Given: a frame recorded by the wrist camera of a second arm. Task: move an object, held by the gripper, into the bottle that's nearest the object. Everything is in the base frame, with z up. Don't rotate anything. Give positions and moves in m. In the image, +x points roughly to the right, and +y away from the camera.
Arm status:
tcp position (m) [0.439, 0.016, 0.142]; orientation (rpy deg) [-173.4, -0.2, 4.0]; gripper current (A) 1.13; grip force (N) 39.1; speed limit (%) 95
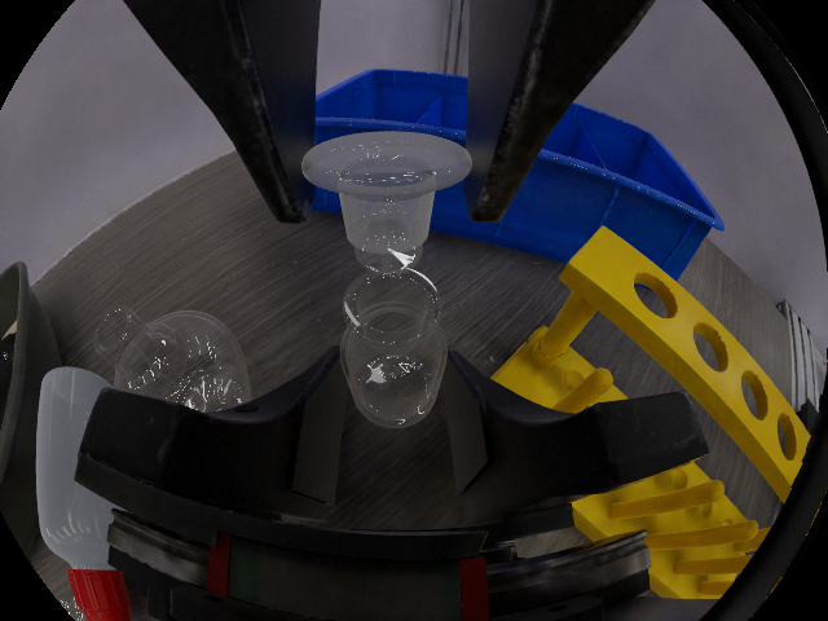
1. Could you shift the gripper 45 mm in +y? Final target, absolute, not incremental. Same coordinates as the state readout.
[0.439, 0.061, 0.142]
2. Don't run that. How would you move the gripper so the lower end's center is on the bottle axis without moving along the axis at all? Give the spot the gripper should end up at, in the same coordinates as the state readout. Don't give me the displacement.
[0.440, 0.016, 0.142]
